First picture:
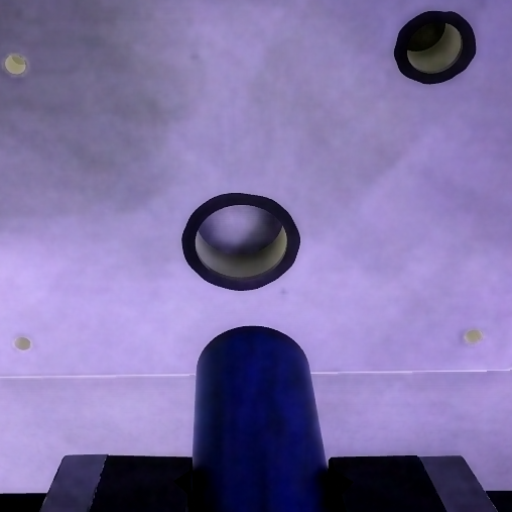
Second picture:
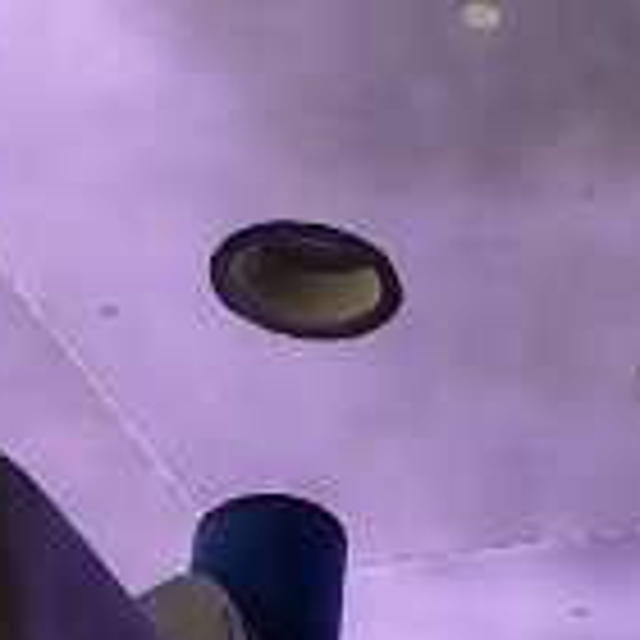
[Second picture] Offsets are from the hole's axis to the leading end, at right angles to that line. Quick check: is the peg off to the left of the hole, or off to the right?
It's off to the right.

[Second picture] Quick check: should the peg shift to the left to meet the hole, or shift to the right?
It should shift to the left.

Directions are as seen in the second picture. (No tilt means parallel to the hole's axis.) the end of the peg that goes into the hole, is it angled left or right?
left

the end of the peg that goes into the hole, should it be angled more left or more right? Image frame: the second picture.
right

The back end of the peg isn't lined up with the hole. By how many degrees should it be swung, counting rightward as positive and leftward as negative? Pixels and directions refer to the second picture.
-6°

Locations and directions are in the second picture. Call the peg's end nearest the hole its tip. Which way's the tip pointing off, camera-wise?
Away from the camera.

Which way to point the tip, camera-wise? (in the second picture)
Toward the camera.

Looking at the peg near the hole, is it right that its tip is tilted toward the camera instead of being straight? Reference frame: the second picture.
No

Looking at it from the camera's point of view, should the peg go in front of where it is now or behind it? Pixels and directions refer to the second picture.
behind

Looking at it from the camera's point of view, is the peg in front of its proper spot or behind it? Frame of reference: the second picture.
front

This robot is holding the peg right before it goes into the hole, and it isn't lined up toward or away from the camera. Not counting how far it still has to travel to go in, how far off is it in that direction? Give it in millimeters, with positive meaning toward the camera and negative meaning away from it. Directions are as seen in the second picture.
+1.3 mm
